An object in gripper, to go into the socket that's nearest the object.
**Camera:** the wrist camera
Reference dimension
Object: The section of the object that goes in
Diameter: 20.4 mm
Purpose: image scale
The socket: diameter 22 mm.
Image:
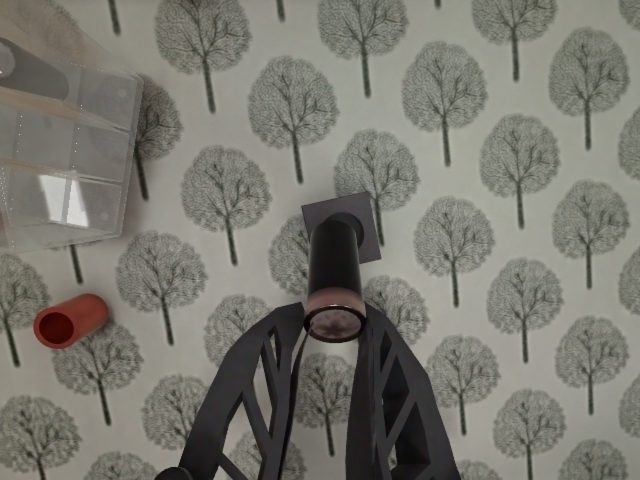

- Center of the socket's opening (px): x=342, y=234
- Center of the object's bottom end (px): x=333, y=238
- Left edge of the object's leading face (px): x=310, y=237
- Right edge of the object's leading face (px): x=356, y=239
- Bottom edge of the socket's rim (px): x=341, y=256
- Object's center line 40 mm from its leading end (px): x=334, y=311
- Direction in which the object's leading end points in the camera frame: [0.02, -0.63, 0.77]
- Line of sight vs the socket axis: 9.5°
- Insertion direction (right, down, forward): [-0.07, -0.11, 0.99]

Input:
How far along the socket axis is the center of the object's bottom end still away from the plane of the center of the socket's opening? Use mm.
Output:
Can't tell exactly when looking along the axis: about 4 to 20 mm. A side view would help.
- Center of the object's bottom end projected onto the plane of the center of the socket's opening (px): x=330, y=235
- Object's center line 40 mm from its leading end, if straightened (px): x=346, y=251

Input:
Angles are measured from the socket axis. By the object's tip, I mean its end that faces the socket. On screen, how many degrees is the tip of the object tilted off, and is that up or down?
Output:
33.1°, up

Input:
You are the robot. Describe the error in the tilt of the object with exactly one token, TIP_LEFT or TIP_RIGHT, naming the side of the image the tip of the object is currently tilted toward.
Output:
TIP_RIGHT

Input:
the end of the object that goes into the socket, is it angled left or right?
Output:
right

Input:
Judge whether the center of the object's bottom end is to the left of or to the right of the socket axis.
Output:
Left

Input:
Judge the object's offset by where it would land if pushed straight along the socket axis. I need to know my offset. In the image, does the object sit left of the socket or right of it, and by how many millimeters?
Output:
Left of it, 6 mm
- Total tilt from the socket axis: 33.4°
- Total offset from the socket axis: 6 mm
